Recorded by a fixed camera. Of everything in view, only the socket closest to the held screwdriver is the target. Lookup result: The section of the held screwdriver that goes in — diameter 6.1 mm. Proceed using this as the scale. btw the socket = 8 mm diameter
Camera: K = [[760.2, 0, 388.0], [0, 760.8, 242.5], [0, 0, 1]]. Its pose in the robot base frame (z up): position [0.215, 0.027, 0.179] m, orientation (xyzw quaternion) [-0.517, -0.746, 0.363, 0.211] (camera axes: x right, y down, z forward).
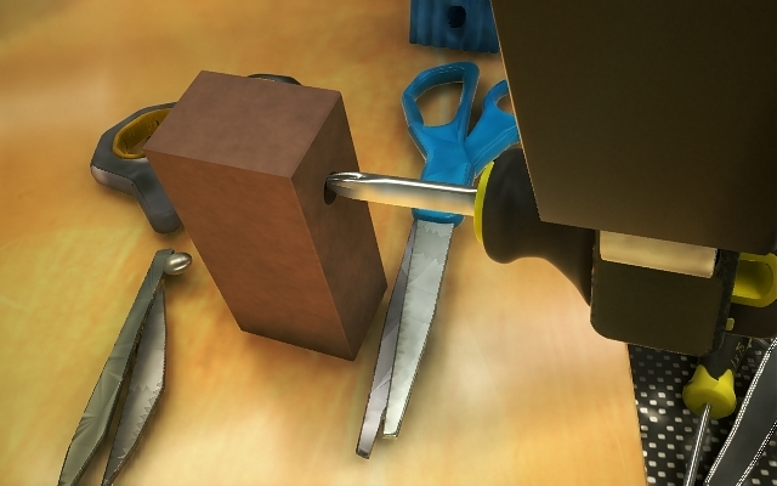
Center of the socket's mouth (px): (331,188)
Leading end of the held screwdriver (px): (328,181)
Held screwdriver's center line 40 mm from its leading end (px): (501,206)
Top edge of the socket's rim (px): (334,171)
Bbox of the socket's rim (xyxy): [323, 171, 338, 205]
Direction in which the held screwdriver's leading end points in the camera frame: [-0.91, -0.16, 0.38]
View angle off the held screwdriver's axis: 63 degrees
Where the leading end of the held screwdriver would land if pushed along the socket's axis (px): (324,180)
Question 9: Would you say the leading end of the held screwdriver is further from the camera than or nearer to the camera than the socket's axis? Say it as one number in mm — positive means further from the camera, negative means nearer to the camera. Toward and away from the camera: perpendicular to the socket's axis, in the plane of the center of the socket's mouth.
-4.6
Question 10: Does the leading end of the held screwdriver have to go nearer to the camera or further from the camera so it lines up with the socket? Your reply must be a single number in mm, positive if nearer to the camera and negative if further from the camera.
-4.6
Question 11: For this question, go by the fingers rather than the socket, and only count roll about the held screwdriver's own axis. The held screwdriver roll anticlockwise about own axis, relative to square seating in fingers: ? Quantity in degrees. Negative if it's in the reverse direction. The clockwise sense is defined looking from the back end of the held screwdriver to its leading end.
-3
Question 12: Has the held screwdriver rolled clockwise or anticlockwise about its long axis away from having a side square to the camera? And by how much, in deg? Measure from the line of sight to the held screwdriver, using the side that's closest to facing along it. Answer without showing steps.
Anticlockwise, 35 degrees
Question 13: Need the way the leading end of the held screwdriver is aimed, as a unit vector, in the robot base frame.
[-0.02, -1.00, -0.07]
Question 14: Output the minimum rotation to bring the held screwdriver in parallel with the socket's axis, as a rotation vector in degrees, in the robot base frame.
[-4, 0, 1]
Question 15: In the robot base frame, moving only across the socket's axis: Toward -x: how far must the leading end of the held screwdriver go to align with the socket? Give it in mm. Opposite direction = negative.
2.7
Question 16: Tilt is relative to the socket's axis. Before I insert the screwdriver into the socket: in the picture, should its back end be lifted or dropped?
Dropped
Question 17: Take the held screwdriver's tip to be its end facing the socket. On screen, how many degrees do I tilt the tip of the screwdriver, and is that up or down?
3°, up
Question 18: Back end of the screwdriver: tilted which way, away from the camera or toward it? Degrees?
Toward the camera, 3°
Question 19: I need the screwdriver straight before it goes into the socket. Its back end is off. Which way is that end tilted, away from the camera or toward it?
Toward the camera.
